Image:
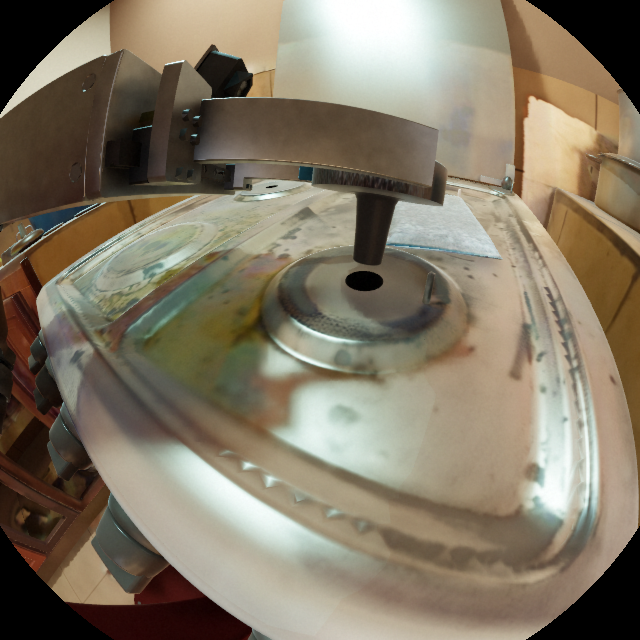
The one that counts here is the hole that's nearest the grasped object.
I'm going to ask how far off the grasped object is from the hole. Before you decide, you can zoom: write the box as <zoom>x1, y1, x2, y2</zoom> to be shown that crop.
<zoom>280, 170, 450, 340</zoom>
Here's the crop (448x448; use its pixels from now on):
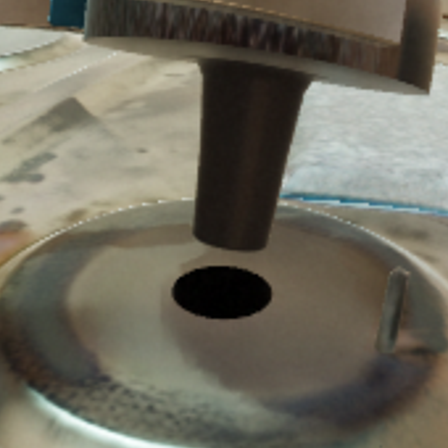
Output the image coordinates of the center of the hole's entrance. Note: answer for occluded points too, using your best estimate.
(222, 291)
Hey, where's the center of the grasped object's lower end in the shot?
(229, 243)
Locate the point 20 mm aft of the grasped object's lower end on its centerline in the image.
(244, 141)
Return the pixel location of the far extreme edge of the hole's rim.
(222, 265)
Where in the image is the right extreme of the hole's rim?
(272, 292)
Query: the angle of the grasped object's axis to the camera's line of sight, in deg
78°
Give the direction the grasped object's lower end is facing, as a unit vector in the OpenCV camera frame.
[-0.10, 0.90, 0.43]
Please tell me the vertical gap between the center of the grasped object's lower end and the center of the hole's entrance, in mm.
14.3 mm
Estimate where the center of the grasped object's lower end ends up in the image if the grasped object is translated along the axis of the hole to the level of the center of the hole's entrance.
(228, 305)
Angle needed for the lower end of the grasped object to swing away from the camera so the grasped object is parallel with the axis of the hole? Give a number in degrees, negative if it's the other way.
+16
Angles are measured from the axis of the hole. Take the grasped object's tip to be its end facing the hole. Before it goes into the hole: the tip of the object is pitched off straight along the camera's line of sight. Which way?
Toward the lens
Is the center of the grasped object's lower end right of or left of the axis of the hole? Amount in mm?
Right, 1.3 mm
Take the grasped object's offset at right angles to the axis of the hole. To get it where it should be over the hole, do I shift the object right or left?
left
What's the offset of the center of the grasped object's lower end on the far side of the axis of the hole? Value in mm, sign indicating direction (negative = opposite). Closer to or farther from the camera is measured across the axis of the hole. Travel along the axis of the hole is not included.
-5.3
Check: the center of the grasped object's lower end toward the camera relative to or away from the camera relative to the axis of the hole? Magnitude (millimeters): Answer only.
Toward, 5.3 mm
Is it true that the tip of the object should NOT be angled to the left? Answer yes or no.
yes
